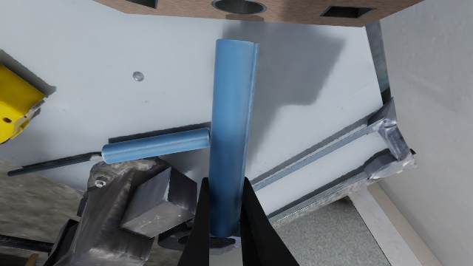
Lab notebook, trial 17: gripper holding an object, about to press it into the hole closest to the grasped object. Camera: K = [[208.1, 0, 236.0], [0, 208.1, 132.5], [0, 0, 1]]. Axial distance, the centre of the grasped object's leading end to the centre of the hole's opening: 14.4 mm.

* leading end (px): [237, 42]
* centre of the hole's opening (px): [239, 7]
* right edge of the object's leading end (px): [259, 44]
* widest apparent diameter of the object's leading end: 44 px
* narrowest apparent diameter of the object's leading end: 5 px
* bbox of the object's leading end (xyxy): [215, 38, 259, 45]
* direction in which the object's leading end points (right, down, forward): [0.09, -0.95, -0.31]
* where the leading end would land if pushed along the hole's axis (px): [240, 8]

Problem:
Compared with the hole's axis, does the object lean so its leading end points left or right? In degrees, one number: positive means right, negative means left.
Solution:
1

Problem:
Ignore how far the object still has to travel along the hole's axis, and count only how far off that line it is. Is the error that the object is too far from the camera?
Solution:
Yes
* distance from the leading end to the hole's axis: 0.32 cm
